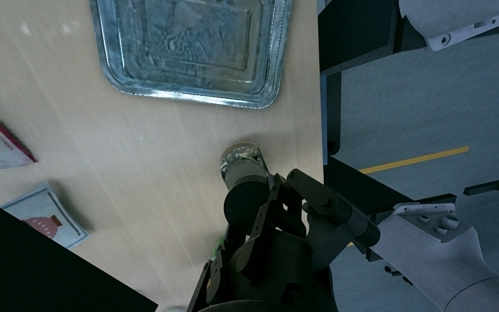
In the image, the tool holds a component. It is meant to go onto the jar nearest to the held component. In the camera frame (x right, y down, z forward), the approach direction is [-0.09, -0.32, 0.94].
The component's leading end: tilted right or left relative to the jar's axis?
right

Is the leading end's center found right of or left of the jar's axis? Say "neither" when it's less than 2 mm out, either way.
right

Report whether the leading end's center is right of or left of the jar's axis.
right

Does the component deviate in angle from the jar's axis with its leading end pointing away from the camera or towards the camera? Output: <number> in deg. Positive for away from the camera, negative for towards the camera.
9.0

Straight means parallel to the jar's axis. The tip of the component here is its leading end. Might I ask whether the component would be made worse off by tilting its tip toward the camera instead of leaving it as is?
No
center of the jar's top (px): [246, 184]
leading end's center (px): [254, 200]
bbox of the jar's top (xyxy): [226, 165, 266, 200]
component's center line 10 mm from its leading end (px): [253, 205]
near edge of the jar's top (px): [243, 165]
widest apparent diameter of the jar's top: 40 px
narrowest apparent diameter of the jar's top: 35 px
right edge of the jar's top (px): [266, 180]
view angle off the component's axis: 28.3°
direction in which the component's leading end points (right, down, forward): [0.07, -0.19, 0.98]

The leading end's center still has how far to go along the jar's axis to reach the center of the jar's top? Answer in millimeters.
Unclear from this far: roughly 17 to 39 mm. A closer look would settle it.
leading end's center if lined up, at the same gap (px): [248, 199]
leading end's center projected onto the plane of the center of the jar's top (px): [251, 185]
